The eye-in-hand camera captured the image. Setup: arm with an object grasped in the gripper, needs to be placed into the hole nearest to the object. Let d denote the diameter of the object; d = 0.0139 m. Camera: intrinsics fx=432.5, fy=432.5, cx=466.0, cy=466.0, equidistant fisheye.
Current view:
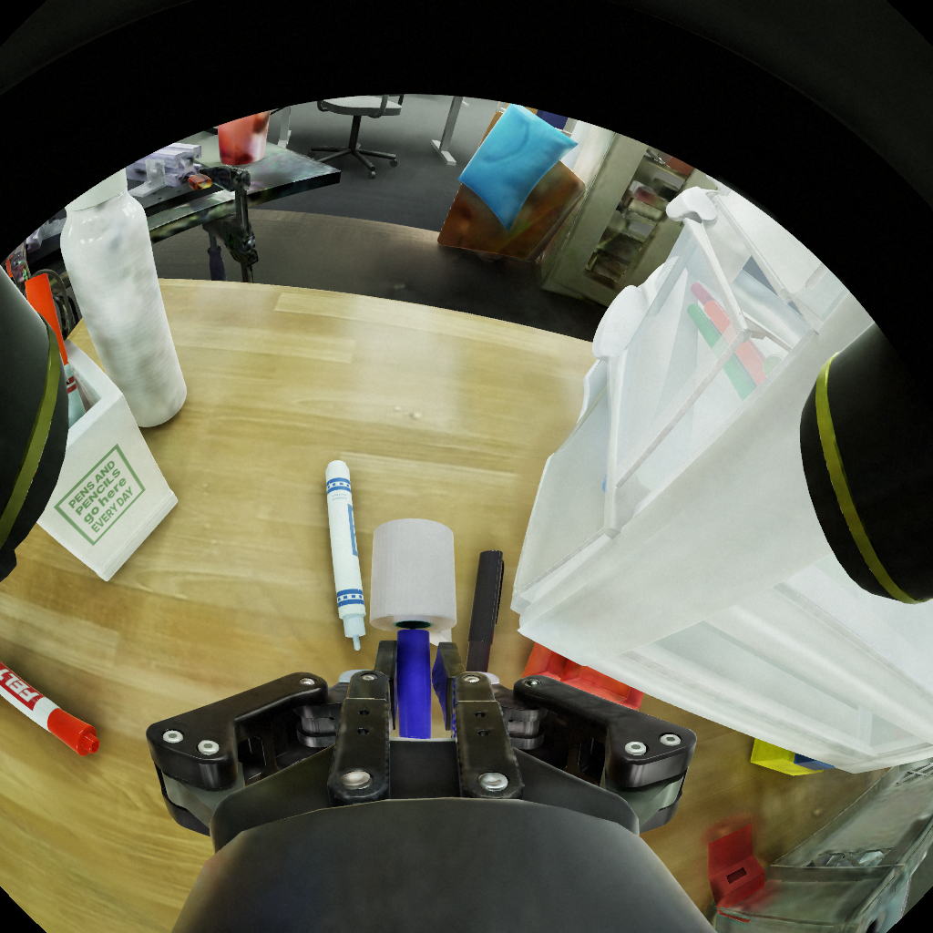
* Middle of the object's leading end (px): [413, 632]
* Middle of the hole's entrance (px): [413, 624]
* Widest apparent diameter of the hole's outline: 35 px
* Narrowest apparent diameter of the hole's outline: 8 px
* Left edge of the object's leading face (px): [396, 631]
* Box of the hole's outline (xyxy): [395, 620, 430, 628]
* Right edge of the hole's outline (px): [431, 624]
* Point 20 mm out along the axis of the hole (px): [413, 671]
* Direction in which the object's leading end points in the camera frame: [-0.05, -0.83, 0.55]
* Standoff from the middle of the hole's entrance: 2 mm
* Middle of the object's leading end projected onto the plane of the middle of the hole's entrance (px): [413, 626]
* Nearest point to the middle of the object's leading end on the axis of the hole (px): [413, 630]
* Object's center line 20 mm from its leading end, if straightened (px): [413, 678]
